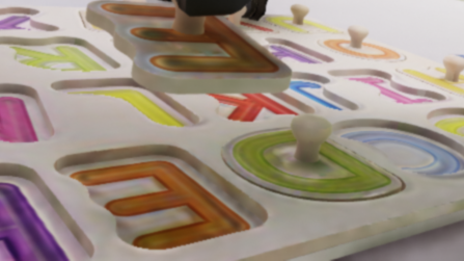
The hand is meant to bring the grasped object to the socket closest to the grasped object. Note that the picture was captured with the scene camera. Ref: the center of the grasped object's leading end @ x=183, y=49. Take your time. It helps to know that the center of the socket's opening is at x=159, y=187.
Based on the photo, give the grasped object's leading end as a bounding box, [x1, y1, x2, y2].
[86, 13, 288, 94]
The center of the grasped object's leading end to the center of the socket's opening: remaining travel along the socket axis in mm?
31 mm
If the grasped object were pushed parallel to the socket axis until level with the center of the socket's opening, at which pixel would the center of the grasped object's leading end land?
x=165, y=191
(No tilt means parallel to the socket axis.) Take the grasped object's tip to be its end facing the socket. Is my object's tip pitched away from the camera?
Yes.
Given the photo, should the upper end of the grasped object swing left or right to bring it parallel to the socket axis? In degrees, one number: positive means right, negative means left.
-3
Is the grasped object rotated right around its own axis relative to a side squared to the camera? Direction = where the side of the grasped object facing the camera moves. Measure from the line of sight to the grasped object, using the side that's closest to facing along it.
Yes
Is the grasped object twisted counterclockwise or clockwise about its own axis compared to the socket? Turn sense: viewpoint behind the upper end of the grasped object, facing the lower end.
Clockwise
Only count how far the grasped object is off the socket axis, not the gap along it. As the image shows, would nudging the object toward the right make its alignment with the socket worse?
Yes
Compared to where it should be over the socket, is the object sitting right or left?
right
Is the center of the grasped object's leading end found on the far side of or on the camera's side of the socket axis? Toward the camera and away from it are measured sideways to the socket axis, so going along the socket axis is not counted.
Camera's side
